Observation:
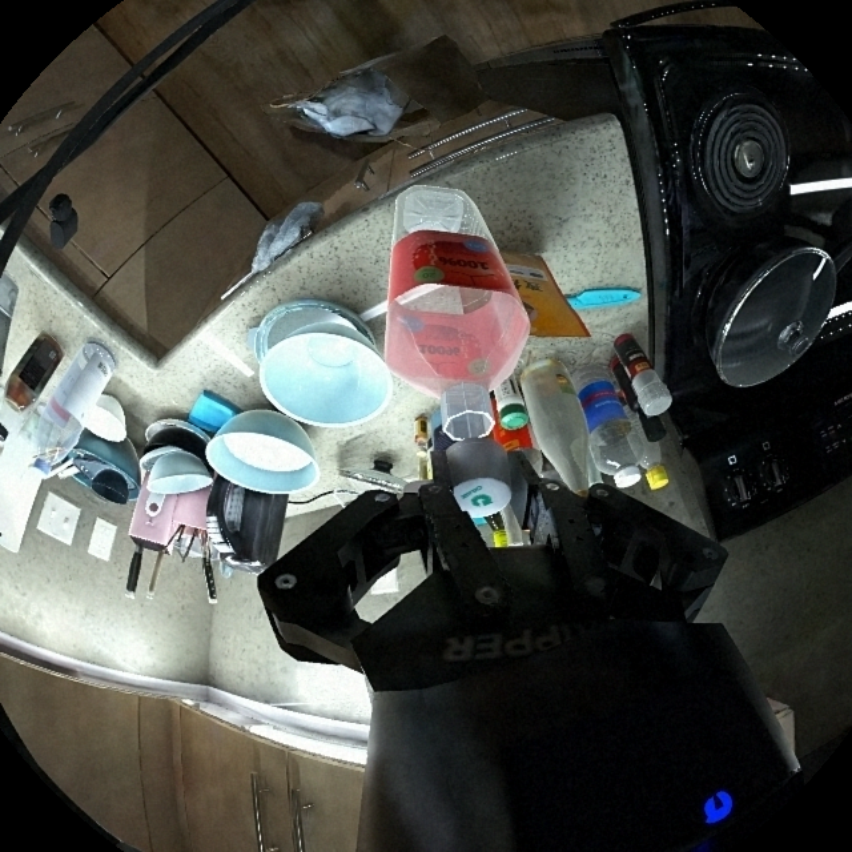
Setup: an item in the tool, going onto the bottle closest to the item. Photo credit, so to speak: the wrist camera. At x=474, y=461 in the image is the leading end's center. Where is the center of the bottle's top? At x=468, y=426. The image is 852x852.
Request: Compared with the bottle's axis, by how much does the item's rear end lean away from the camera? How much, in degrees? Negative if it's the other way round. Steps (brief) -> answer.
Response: If it were straight, the item would be seen about 60° from end-on
It's seen about 47° from end-on
Its rear end leans 60 - 47 = 13° toward the camera, so its leading end points away from the camera
Answer: -13

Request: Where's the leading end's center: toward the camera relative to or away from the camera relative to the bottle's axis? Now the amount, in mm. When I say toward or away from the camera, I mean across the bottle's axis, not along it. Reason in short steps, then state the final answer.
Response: Leading end at x=474, y=461, bottle at x=468, y=426
Gap along the axis ≈ 20.8 mm
Pushed straight on, it lands at x=469, y=426
Its miss has a component of 0.3 px away from the camera
Scale that way ≈ 1.12 px/mm
Offset = 0.3 / 1.12 = 0.3 mm
Answer: away, 0.3 mm
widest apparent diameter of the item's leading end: 67 px
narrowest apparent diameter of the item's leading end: 46 px
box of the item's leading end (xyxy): [440, 436, 507, 482]
